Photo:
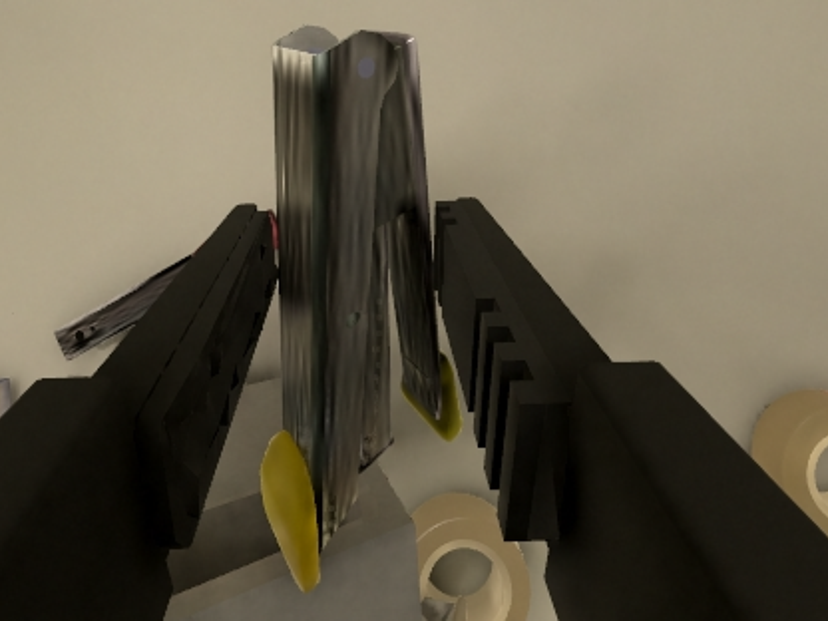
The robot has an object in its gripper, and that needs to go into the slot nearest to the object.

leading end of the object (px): (369, 465)
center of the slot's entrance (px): (263, 522)
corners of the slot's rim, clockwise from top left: (160, 525), (342, 464), (367, 518), (146, 606)
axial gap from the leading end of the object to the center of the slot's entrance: 15.6 mm
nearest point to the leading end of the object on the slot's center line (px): (260, 450)
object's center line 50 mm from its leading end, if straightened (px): (356, 233)
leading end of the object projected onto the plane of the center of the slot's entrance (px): (373, 542)
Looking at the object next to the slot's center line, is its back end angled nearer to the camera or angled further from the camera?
nearer
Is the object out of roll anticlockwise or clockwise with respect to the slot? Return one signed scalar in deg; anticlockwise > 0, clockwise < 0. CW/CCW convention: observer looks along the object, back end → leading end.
15.0
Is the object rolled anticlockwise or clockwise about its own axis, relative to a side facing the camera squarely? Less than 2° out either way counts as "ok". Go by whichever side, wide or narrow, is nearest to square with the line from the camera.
anticlockwise
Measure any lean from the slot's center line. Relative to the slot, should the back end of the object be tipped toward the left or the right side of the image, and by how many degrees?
Toward the right side, 3.2 degrees
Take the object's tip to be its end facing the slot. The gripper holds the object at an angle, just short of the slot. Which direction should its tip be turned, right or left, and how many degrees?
Left, 3.2 degrees
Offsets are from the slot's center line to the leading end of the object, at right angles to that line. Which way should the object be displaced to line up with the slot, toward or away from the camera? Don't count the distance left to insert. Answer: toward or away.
away
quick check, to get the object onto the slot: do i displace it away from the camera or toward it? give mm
away from the camera, 10.9 mm
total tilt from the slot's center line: 27.0°
